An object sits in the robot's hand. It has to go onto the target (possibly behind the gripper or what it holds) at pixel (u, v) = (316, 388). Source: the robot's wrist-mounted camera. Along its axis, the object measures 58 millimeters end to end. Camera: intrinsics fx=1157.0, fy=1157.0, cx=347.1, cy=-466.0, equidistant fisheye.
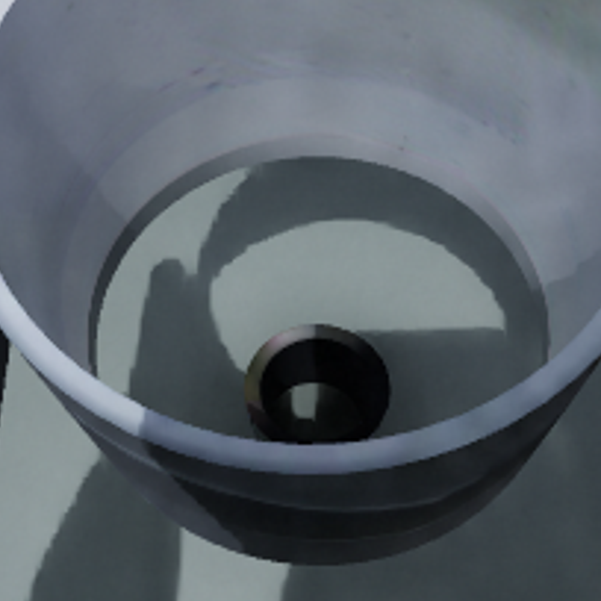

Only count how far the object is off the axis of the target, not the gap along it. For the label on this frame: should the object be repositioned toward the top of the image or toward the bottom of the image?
Bottom
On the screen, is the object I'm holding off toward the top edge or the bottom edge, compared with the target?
top
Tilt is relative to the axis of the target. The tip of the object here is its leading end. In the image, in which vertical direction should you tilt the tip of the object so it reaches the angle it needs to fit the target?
Up
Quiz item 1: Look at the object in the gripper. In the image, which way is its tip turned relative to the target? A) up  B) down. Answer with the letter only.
B
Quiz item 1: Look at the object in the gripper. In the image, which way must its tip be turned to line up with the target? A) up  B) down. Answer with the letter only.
A
